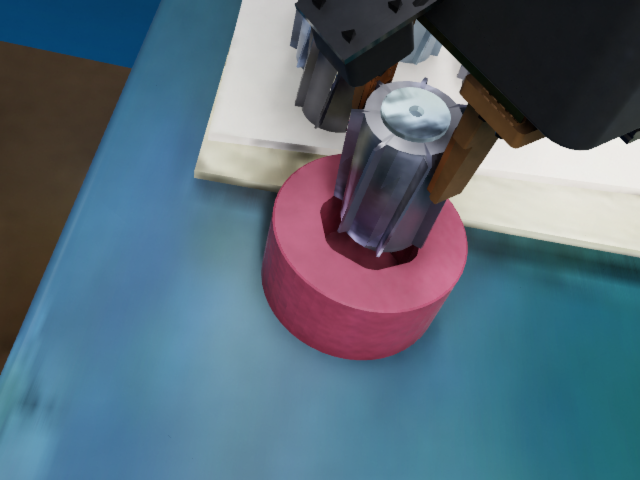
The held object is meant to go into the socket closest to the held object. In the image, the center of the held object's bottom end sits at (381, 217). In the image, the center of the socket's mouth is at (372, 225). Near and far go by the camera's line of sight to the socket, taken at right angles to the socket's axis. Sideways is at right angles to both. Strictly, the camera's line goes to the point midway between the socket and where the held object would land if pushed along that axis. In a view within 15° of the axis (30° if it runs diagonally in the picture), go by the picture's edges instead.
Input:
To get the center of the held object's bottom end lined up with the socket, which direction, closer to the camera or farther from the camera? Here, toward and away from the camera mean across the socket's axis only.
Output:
closer
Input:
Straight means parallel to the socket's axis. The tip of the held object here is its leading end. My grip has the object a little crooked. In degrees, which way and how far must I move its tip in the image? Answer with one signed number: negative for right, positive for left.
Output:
3°
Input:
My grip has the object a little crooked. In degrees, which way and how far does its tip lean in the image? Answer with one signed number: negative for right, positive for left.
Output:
-3°
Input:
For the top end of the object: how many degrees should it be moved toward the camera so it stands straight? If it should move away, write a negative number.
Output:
-4°
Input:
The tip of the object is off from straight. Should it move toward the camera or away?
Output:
toward
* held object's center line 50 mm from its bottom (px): (405, 145)
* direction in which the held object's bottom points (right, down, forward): [-0.12, 0.56, 0.82]
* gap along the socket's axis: 2.5 mm
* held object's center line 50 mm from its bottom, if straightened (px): (412, 142)
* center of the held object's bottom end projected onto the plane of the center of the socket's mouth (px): (380, 220)
